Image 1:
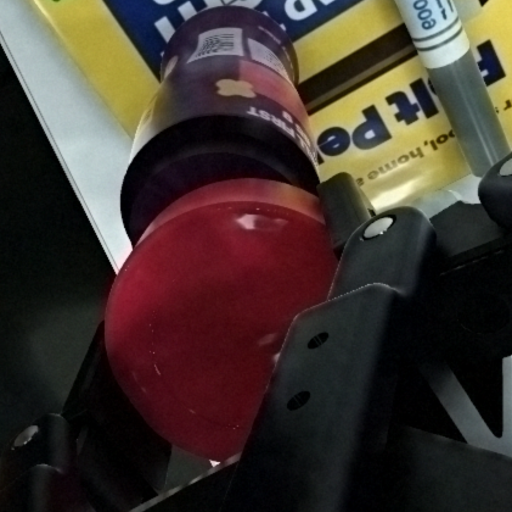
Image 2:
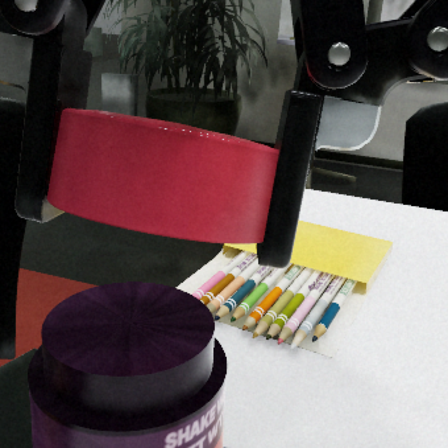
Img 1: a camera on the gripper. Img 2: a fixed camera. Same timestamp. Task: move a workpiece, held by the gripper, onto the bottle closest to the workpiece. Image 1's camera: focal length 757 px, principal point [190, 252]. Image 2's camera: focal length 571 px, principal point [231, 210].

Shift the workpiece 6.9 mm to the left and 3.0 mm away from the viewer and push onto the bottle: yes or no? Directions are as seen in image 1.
No. Swing the workpiece's rear end 4° to the right and 17° away from the viewer, pivoting on its leading end. Then make that move, and guide it straight on.
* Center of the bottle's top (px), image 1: [219, 234]
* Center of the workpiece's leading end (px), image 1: [249, 302]
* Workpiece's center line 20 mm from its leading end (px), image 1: [243, 342]
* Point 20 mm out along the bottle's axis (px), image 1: [215, 285]
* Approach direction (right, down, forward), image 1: [0.07, -0.55, 0.83]
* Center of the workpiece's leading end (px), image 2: [160, 217]
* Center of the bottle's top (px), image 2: [130, 322]
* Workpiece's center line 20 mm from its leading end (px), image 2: [176, 130]
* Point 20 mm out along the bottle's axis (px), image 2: [129, 249]
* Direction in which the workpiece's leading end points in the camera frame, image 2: [-0.19, 0.98, 0.10]
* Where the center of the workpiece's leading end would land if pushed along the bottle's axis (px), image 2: [158, 328]
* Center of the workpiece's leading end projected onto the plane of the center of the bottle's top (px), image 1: [249, 224]
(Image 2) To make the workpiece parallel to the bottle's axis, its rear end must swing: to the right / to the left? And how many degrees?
Left, 10°
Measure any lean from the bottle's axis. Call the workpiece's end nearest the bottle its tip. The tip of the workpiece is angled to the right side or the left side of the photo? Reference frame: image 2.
It is angled to the left side.
